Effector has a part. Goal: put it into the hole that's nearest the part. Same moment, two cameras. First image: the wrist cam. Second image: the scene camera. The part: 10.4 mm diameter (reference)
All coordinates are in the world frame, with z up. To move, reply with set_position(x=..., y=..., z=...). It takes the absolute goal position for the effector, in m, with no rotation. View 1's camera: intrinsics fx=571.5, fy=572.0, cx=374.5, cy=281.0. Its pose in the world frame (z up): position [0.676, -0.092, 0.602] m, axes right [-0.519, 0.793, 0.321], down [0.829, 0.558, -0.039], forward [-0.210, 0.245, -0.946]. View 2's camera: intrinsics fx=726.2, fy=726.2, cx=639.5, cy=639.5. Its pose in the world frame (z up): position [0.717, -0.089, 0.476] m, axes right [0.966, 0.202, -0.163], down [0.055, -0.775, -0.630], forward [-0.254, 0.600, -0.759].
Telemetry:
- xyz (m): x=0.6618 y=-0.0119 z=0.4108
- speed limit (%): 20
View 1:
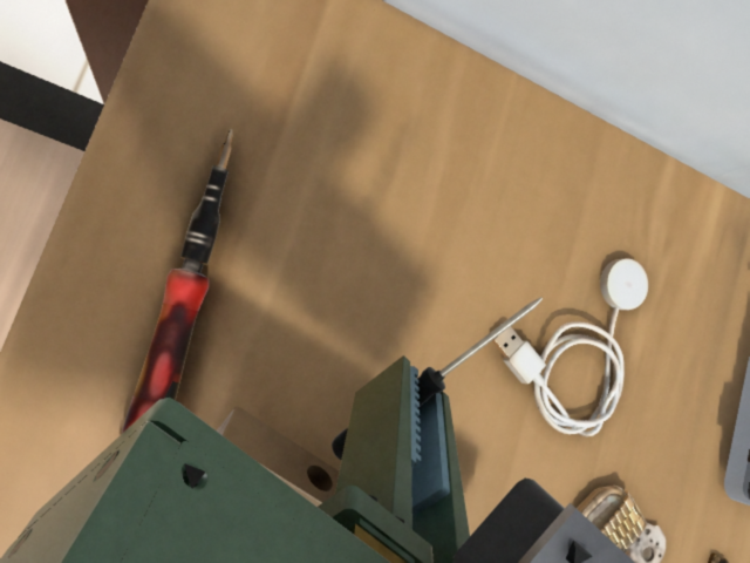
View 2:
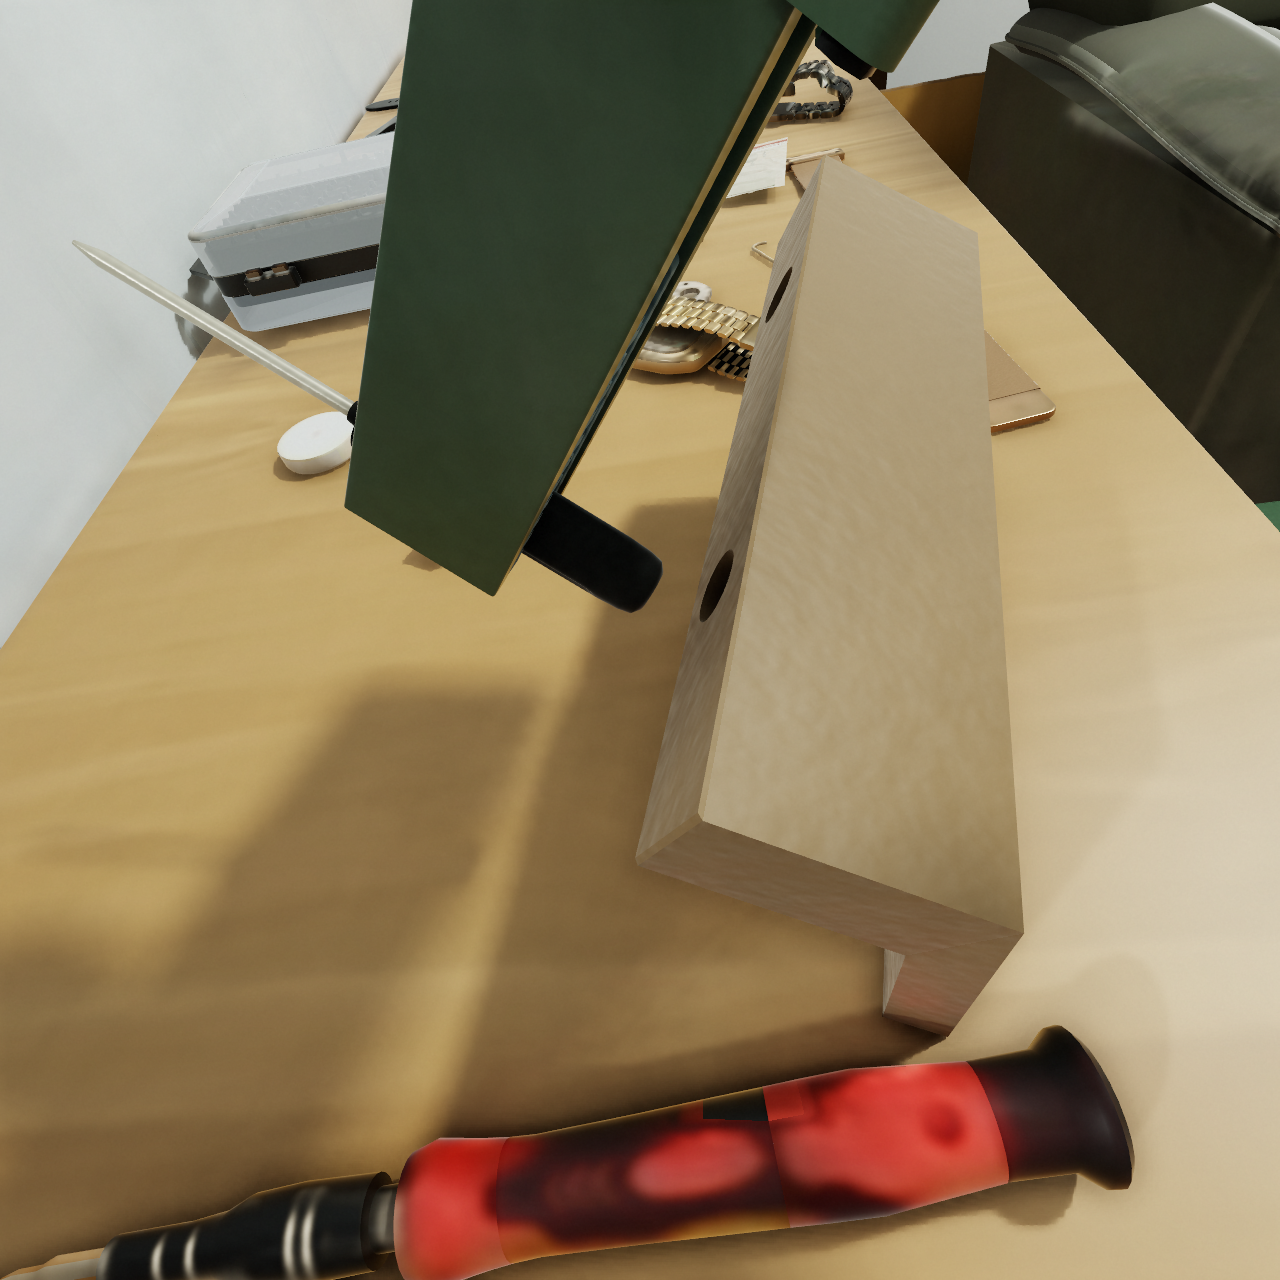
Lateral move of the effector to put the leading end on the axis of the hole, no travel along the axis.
set_position(x=0.6663, y=-0.0147, z=0.4188)
